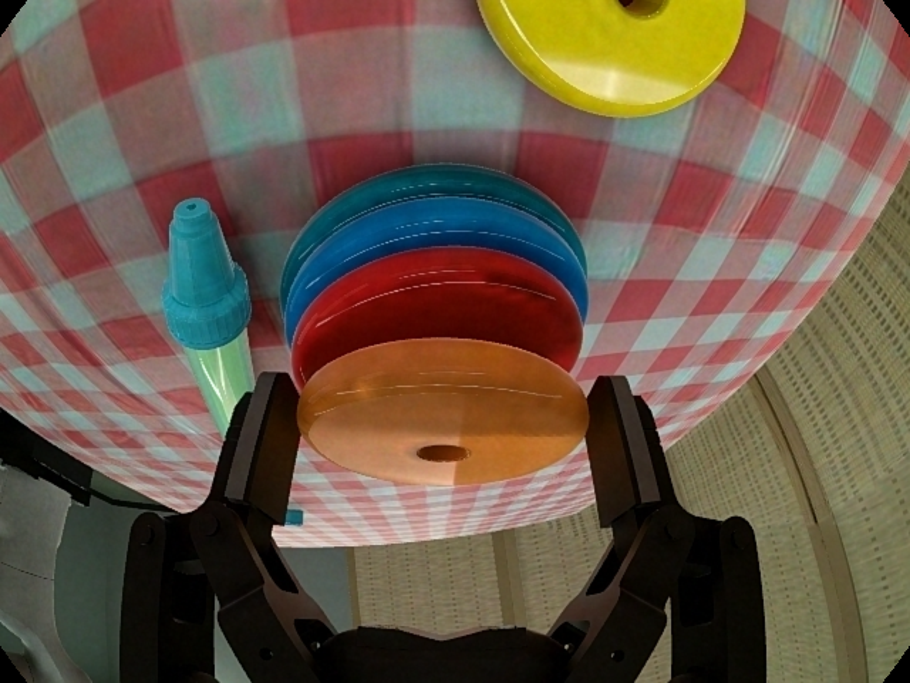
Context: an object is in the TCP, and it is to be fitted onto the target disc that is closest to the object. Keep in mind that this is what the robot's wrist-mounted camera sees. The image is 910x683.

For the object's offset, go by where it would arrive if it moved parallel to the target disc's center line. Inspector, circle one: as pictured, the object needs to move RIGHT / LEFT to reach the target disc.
Right

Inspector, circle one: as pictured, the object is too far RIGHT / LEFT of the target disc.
Left

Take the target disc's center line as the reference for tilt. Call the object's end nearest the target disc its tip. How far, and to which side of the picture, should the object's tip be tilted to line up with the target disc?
8° to the left
